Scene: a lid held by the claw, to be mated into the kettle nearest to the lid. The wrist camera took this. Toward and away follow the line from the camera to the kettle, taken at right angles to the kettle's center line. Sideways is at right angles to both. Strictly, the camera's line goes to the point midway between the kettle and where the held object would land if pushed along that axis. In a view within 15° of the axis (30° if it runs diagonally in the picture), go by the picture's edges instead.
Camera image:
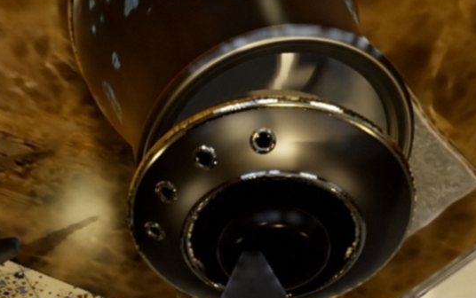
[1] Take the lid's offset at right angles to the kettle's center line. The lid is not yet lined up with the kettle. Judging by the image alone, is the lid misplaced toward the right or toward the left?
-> Toward the left

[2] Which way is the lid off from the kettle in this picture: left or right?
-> left

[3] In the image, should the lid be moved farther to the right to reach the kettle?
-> Yes

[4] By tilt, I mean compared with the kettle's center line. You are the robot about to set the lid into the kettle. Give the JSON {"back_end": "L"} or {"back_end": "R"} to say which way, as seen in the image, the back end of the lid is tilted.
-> {"back_end": "L"}

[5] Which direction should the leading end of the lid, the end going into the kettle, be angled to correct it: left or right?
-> left

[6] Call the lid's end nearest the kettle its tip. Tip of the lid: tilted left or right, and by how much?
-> Right by 10°
